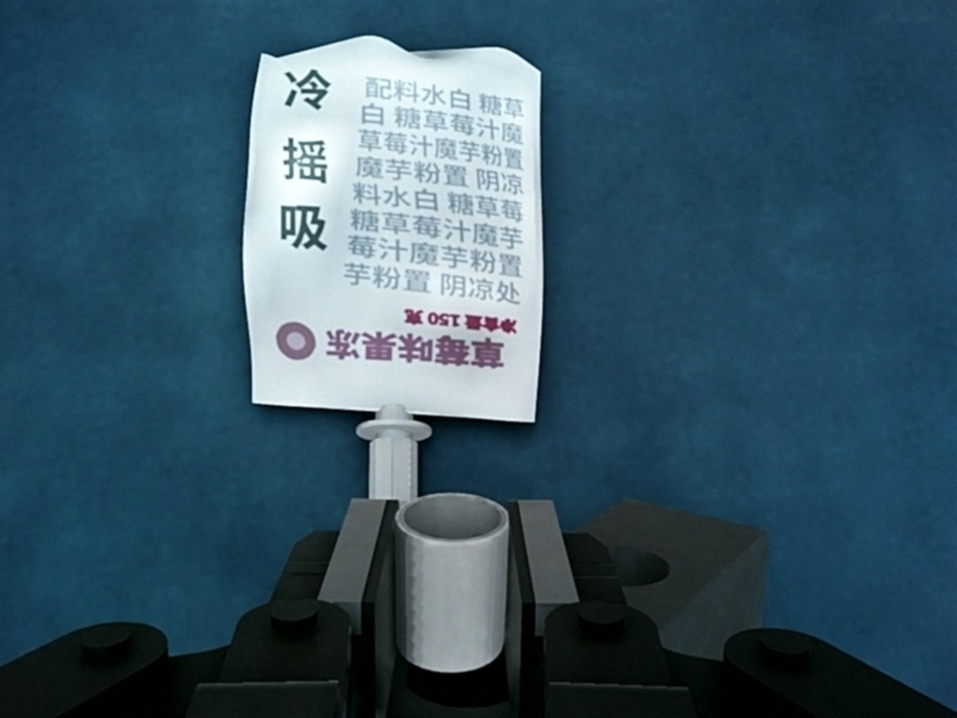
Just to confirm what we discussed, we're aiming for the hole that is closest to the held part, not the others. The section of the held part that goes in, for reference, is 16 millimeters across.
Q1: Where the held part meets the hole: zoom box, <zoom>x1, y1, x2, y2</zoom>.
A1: <zoom>320, 398, 640, 718</zoom>
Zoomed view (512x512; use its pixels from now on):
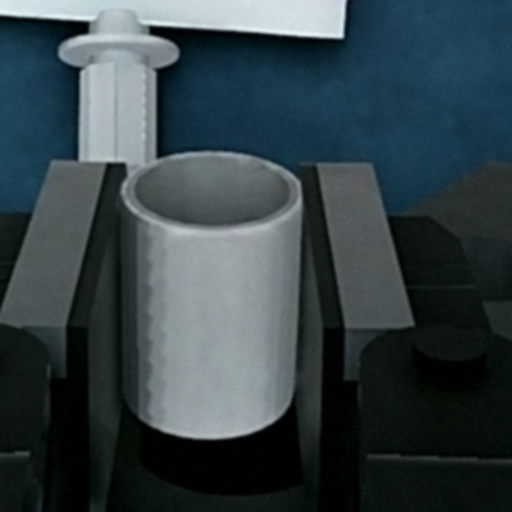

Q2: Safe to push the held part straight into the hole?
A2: No. Tilt the held part's back end 5 deg further from the camera, pivoting on its leading end. Shift the held part 0.3 cm to the right and 0.8 cm further from the camera. Then push it straight in.
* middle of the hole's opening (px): (234, 441)
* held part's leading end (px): (208, 391)
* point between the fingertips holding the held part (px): (211, 293)
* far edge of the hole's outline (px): (235, 393)
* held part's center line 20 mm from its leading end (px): (212, 193)
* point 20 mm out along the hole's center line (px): (239, 249)
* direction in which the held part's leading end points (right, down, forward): [-0.03, 0.95, 0.30]
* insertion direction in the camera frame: [-0.02, 0.98, 0.22]
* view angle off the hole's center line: 61 deg
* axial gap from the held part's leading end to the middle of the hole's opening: 1.0 cm
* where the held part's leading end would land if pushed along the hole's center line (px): (206, 486)
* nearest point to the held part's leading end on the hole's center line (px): (236, 350)
